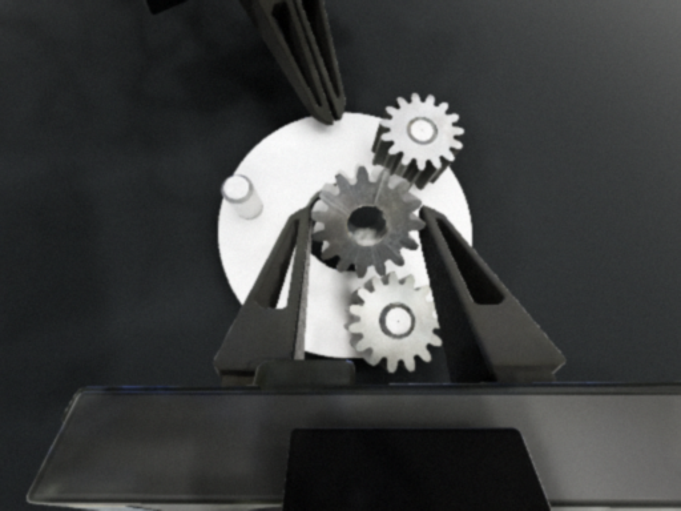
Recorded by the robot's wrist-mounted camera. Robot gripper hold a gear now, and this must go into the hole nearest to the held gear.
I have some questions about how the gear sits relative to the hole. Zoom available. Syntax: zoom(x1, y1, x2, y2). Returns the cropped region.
zoom(270, 130, 460, 320)
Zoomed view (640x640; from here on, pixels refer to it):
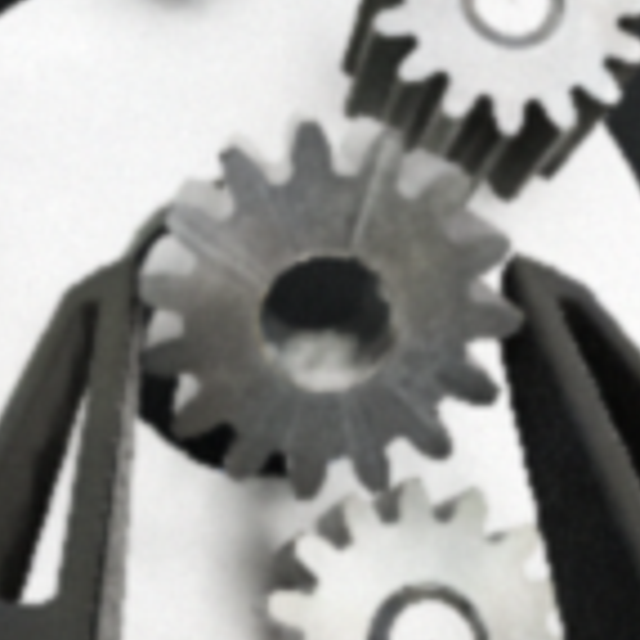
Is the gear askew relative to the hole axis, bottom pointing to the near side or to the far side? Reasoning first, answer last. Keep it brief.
Bottom at [312, 276]
20 mm back along its center line: [322, 310]
If it were straight, that would be at [336, 216]
The difference has a component of 84.2 px to the near side
At about 8.28 px/mm, that's 84.2 / 8.28 = 10.2 mm
Its upper end leans asin(10.2 / 20) = 31° that way, so its bottom points to the far side
Final answer: Far side
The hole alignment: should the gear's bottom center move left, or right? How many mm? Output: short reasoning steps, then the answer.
Bottom at [312, 276], hole at [264, 319]
Gap along the axis ≈ 26.0 mm
Pushed straight in, it lands at [290, 332]
Its miss has a component of 28.7 px right
Scale that way ≈ 6.27 px/mm
Offset = 28.7 / 6.27 = 4.6 mm
Final answer: 4.6 mm left
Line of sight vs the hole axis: 18°
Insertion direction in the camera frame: [-0.06, 0.20, 0.98]
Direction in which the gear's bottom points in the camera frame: [0.01, -0.34, 0.94]
